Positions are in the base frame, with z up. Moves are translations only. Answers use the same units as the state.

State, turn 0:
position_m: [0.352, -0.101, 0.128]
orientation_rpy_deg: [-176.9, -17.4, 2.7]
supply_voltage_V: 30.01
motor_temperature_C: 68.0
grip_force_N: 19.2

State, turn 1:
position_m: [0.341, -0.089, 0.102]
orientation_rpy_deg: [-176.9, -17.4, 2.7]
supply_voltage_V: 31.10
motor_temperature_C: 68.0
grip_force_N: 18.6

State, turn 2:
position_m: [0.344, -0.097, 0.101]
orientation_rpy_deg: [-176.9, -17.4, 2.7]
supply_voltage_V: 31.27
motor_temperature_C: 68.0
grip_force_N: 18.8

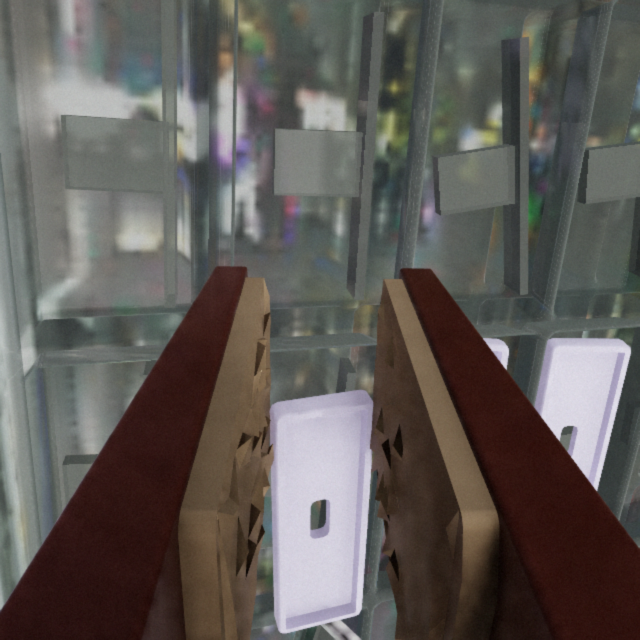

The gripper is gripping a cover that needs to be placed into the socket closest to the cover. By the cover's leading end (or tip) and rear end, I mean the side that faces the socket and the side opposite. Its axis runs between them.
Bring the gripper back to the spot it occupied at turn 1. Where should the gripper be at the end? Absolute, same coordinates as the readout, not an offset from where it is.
[0.341, -0.089, 0.102]
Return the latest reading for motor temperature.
68.0 C
